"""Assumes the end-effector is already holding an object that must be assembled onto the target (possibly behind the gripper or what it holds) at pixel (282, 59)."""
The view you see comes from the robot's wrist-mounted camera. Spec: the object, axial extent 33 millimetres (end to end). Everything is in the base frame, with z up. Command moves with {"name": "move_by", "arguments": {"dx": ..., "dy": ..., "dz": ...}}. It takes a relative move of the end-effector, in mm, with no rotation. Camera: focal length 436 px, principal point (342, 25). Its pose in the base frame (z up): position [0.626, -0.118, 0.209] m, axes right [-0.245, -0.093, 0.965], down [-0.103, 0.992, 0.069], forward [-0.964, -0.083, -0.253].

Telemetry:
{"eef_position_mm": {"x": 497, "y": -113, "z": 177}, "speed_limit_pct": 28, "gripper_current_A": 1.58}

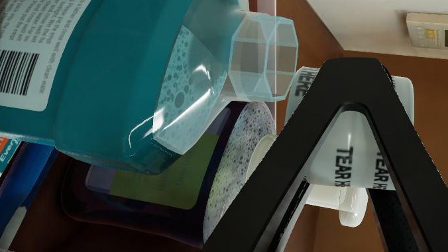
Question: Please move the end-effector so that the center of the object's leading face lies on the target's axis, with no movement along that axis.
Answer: {"name": "move_by", "arguments": {"dx": -3, "dy": -17, "dz": 0}}
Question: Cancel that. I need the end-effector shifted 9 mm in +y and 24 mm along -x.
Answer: {"name": "move_by", "arguments": {"dx": -24, "dy": 9, "dz": 0}}
